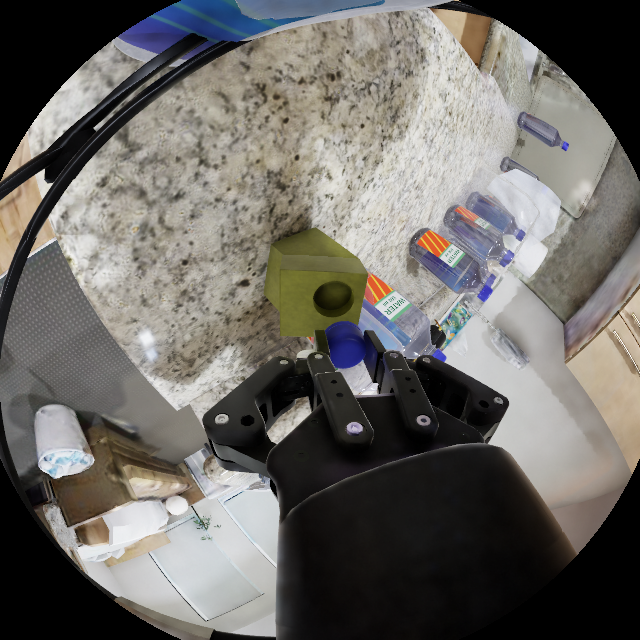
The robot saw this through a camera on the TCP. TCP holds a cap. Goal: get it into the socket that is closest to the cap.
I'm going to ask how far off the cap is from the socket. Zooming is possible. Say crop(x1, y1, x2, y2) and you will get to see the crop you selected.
crop(280, 260, 400, 380)
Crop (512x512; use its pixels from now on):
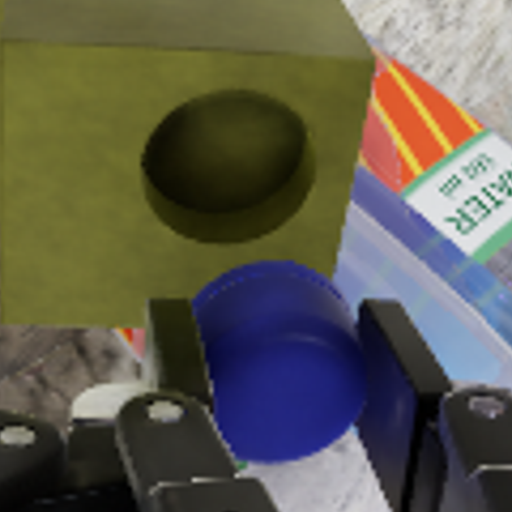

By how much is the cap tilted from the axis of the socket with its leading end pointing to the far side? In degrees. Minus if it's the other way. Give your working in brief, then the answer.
If it were straight, the cap would be seen about 40° from end-on
It's seen about 37° from end-on
Its back end leans 40 - 37 = 3° to the near side, so its leading end points to the far side
So: 3

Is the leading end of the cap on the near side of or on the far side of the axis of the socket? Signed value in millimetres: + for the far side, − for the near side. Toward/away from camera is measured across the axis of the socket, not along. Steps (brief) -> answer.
Leading end at (265, 336), socket at (229, 170)
Gap along the axis ≈ 26.1 mm
Pushed straight in, it lands at (246, 250)
Its miss has a component of 81.6 px to the far side
Scale that way ≈ 4.46 px/mm
Offset = 81.6 / 4.46 = 18.3 mm
So: 18.3

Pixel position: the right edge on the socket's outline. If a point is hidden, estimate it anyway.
(316, 150)

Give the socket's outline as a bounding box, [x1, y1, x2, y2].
[140, 89, 316, 244]

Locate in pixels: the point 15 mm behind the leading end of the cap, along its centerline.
(278, 390)

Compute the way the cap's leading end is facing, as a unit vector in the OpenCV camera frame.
[-0.06, -0.52, 0.85]

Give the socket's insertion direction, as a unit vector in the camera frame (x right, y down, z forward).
[-0.07, -0.57, 0.82]

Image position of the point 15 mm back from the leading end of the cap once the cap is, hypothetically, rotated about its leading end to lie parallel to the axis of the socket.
(278, 394)
